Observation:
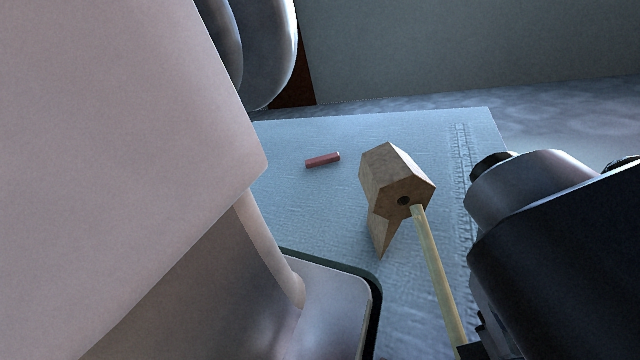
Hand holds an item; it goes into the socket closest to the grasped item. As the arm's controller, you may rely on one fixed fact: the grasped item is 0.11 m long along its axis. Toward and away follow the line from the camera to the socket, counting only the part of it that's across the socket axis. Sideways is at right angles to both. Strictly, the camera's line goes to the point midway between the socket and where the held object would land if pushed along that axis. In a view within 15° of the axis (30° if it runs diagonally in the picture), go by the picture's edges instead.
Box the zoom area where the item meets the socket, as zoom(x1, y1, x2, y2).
zoom(380, 170, 480, 270)
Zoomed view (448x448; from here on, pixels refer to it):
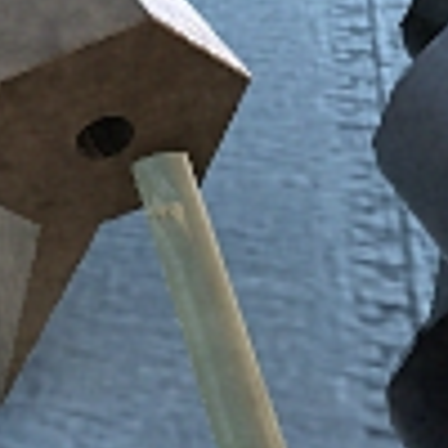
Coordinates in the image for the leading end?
x=159, y=161
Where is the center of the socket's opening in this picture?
x=104, y=138
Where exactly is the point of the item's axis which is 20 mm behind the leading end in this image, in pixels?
x=205, y=305
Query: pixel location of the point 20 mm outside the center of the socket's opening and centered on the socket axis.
x=166, y=239
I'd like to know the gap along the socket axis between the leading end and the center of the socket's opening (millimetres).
8 mm
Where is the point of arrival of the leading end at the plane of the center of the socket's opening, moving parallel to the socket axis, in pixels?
x=134, y=124
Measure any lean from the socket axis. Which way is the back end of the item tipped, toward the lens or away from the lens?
Away from the lens
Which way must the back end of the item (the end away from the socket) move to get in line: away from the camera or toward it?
Toward it
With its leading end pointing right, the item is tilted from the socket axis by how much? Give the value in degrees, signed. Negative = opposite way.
14.2
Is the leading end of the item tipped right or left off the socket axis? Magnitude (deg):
Right, 14.2 deg
